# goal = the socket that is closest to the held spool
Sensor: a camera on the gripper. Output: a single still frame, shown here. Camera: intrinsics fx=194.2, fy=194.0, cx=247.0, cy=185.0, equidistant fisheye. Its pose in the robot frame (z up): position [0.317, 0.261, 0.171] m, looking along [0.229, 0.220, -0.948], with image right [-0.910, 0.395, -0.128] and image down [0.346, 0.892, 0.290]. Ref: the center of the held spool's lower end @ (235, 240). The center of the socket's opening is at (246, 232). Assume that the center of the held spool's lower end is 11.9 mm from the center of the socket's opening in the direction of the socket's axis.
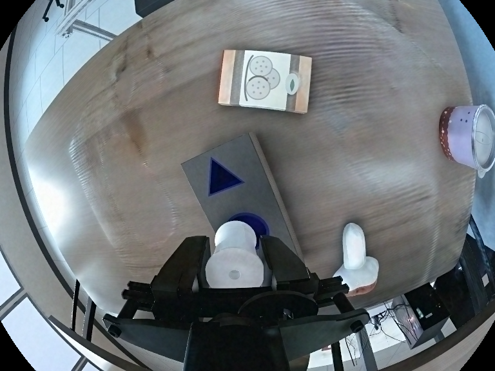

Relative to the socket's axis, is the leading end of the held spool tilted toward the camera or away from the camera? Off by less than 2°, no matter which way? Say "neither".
Away

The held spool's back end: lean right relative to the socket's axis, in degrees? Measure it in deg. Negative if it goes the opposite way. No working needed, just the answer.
7

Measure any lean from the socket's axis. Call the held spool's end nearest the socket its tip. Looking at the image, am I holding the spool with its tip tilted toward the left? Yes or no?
Yes

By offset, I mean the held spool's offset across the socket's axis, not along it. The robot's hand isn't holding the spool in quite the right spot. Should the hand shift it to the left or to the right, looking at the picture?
It should shift it to the right.

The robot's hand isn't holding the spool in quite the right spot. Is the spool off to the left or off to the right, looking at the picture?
It's off to the left.

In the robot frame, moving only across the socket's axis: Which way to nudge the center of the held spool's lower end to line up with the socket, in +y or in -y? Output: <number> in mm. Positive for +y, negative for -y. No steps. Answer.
2.9

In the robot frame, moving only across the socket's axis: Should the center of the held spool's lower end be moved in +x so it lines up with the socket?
No

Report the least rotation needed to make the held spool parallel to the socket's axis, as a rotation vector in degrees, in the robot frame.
[-7, 14, 0]

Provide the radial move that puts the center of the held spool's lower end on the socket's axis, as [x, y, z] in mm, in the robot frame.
[-6.0, 2.9, 0.0]

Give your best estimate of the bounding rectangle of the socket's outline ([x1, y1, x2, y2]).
[227, 215, 266, 248]

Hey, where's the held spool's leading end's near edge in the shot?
(240, 221)

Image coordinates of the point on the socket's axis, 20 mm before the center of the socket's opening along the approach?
(243, 247)

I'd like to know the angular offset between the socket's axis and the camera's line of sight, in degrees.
32°

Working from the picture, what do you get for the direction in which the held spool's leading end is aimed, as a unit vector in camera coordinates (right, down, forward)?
[-0.05, -0.09, 0.99]

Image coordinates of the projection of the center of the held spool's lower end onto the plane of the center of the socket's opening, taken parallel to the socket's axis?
(238, 232)

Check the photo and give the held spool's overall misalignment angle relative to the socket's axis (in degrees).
16°
